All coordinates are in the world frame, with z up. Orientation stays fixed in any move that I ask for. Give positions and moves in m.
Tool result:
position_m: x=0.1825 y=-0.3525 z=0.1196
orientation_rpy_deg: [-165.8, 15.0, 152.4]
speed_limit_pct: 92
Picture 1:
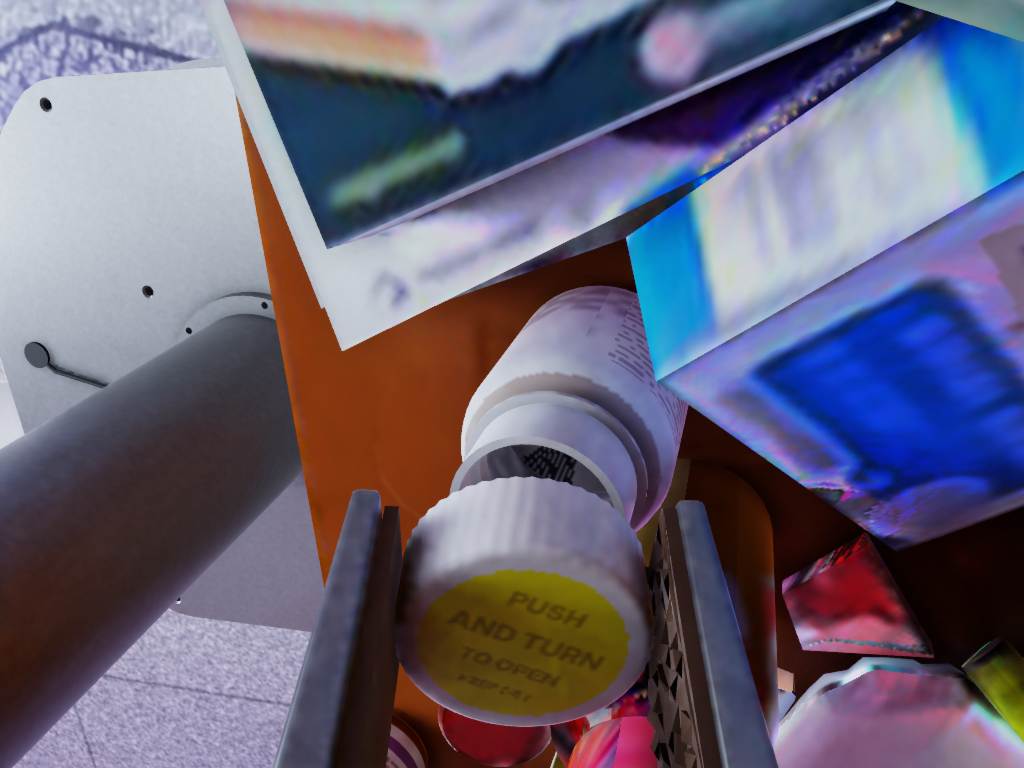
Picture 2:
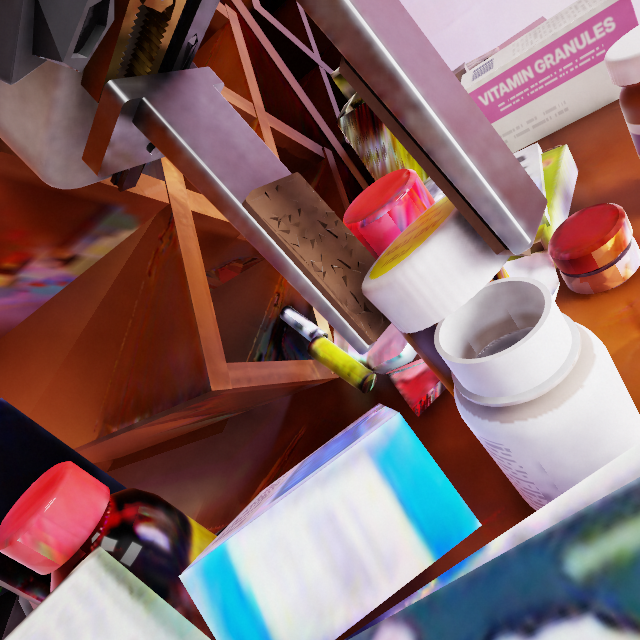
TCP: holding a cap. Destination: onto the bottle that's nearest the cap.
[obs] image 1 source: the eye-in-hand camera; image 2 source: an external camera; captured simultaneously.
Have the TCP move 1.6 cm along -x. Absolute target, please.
x=0.1665 y=-0.3525 z=0.1196
